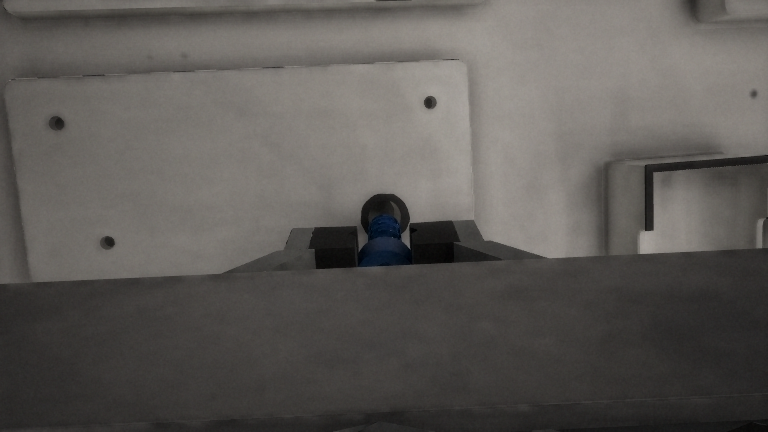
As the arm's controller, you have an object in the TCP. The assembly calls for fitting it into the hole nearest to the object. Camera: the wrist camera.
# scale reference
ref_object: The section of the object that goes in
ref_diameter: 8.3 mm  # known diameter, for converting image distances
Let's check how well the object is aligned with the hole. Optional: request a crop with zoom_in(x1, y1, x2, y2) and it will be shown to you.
zoom_in(340, 190, 450, 300)
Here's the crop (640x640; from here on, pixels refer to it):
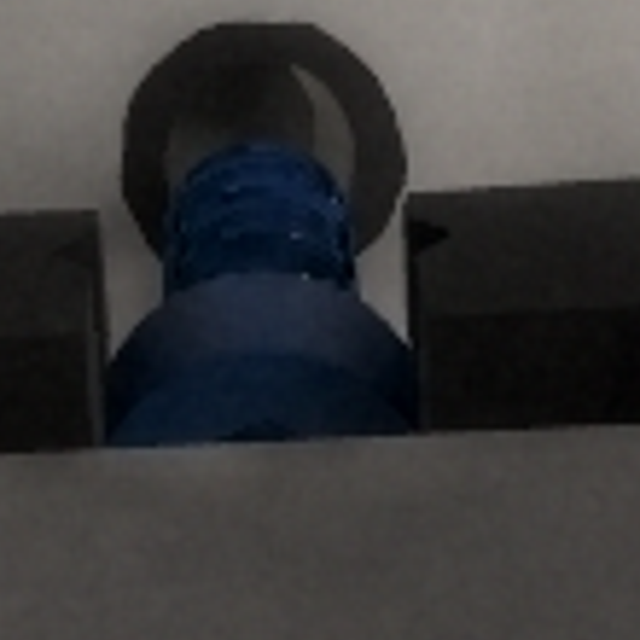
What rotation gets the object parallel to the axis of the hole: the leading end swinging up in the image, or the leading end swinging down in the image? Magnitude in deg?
13.1° down
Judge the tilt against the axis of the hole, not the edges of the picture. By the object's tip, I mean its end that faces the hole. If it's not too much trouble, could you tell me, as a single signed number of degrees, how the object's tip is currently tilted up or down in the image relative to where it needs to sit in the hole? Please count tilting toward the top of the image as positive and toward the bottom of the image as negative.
+13.1°
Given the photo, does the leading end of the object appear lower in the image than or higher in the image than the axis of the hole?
lower
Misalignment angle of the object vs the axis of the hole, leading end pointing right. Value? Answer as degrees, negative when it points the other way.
+9.7
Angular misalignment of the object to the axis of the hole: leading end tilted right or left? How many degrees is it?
9.7° right
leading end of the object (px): (257, 225)
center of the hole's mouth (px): (262, 159)
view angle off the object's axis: 21.2°
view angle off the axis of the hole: 12.3°
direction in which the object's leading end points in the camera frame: [0.00, -0.34, 0.94]
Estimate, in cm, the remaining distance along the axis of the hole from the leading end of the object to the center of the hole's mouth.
Unclear when looking along the axis: roughly 0.00 to 0.60 cm. A side view would settle it.
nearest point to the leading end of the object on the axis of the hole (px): (276, 168)
